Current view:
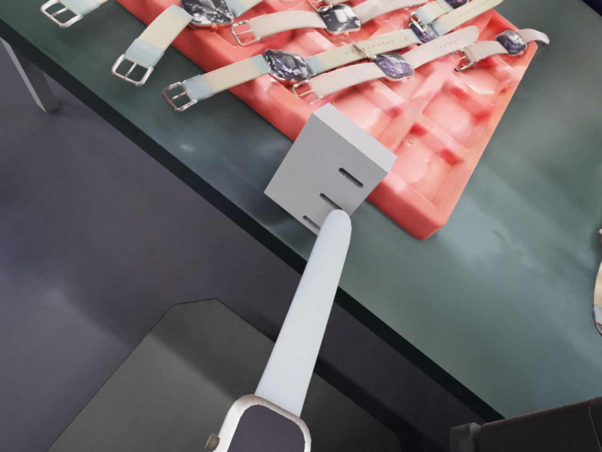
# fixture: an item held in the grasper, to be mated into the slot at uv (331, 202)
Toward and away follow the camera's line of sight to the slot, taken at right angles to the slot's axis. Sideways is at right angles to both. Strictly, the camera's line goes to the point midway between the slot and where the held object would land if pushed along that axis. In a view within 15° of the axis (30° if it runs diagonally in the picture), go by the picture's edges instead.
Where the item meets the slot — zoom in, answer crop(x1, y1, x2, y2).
crop(290, 160, 390, 260)
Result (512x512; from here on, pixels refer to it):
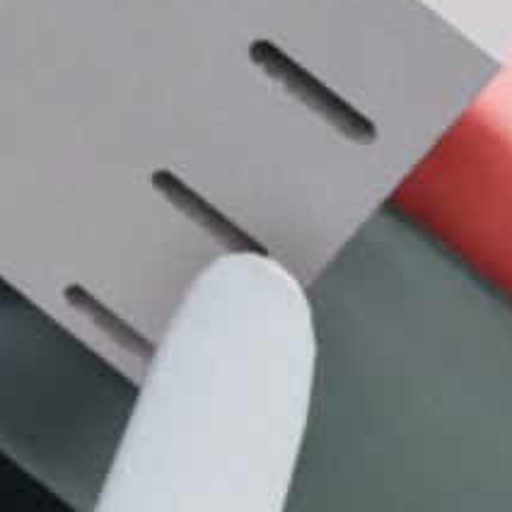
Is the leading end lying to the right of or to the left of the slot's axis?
right
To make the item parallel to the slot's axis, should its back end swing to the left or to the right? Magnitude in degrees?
left, 10 degrees
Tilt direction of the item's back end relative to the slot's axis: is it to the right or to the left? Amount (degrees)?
right, 10 degrees
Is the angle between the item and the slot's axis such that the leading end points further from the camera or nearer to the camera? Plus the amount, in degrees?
nearer, 5 degrees
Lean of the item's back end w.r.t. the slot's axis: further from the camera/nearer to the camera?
further
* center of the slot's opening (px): [209, 219]
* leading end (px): [269, 266]
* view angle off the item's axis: 39 degrees
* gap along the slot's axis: 5 mm
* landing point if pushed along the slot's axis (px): [282, 248]
